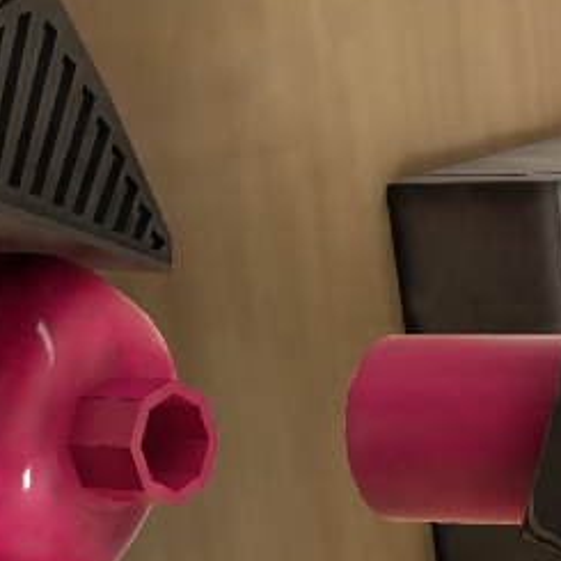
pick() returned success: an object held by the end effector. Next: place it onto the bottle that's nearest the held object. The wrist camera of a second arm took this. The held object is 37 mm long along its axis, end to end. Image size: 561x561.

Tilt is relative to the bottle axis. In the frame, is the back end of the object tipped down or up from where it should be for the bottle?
up
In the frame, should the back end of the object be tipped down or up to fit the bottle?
down
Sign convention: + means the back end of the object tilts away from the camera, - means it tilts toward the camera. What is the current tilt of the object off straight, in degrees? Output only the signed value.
+4.6
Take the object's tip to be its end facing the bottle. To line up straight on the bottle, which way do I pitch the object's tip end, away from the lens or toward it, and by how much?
Away from the lens, 4.6°
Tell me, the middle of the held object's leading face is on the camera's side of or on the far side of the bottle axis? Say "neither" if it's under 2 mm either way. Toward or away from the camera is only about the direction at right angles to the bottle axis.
camera's side
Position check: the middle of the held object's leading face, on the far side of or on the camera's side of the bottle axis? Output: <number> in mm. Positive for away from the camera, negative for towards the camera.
-6
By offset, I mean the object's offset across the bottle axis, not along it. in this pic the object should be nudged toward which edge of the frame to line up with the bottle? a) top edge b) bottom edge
b
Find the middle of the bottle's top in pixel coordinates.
(175, 442)
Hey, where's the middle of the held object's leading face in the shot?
(389, 428)
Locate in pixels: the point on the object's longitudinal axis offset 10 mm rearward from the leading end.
(483, 430)
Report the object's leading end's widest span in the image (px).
186
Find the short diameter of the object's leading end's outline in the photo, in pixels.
92
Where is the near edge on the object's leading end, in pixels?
(341, 425)
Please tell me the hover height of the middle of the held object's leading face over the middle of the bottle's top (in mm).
31
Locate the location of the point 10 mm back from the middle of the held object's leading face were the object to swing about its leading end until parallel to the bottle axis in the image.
(479, 433)
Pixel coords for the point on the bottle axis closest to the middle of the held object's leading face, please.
(422, 457)
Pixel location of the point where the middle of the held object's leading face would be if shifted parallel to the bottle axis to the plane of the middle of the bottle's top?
(136, 415)
